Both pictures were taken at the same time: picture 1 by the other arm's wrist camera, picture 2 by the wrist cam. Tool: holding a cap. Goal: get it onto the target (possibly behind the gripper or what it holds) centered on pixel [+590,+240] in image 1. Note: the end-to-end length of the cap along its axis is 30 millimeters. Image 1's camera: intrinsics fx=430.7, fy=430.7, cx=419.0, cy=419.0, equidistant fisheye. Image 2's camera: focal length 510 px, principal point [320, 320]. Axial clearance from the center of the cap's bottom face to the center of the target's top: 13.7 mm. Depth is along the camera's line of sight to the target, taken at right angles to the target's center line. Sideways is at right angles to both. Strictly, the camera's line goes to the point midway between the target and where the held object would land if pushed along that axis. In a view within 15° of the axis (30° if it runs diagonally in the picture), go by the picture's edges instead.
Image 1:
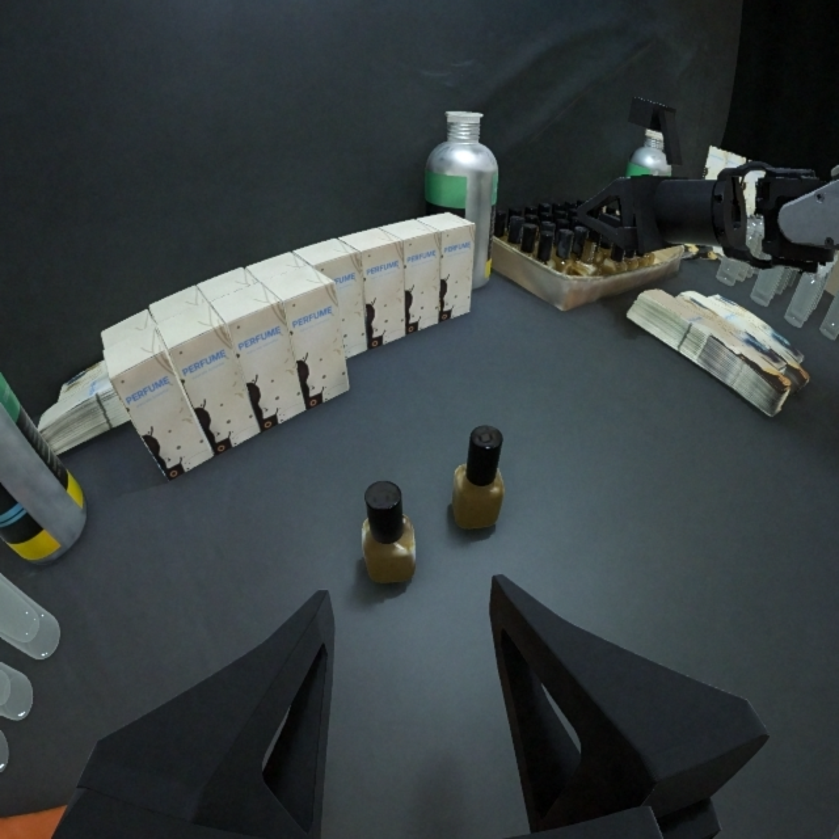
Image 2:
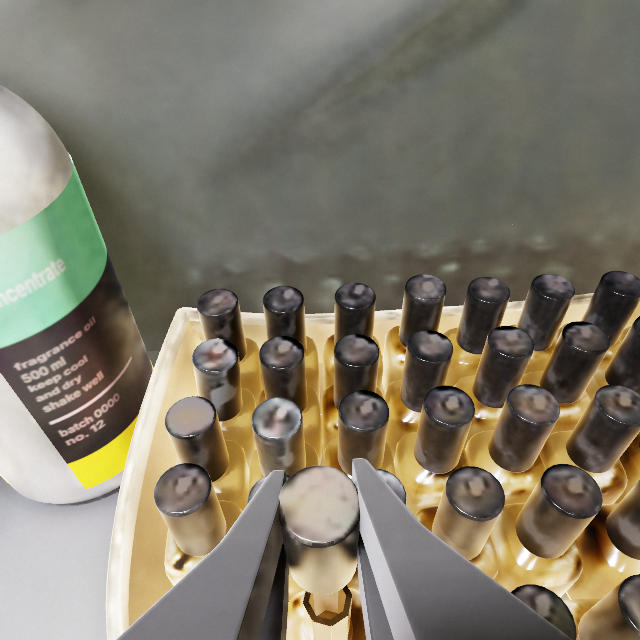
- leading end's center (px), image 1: [589, 227]
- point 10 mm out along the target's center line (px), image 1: [592, 232]
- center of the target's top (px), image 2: [327, 598]
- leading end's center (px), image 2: [322, 558]
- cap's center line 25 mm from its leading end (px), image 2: [319, 512]
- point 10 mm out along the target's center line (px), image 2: [327, 584]
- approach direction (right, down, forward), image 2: [0.02, 0.71, 0.71]
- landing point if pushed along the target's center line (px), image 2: [323, 579]
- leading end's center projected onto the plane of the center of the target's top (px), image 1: [587, 239]

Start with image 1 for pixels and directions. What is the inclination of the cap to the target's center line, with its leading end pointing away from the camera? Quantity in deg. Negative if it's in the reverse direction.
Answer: 1

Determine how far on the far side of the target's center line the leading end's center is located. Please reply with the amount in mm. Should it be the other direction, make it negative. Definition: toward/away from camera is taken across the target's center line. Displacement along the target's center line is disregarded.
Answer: 1.8

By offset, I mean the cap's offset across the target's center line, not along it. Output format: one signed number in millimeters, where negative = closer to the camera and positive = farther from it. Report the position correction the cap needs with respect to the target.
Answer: -1.8
